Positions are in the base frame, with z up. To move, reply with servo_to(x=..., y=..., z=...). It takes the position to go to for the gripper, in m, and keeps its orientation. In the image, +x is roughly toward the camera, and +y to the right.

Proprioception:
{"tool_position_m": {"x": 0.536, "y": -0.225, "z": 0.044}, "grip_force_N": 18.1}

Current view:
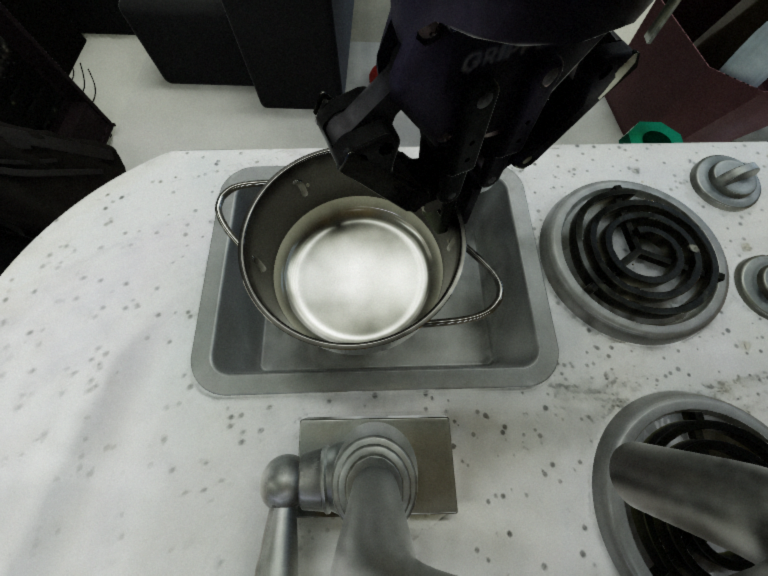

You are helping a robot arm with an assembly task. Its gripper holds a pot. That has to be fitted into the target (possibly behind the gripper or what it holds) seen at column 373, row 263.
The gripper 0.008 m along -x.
servo_to(x=0.528, y=-0.225, z=0.044)
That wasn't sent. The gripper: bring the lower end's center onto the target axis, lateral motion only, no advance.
servo_to(x=0.524, y=-0.216, z=0.044)
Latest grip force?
18.1 N
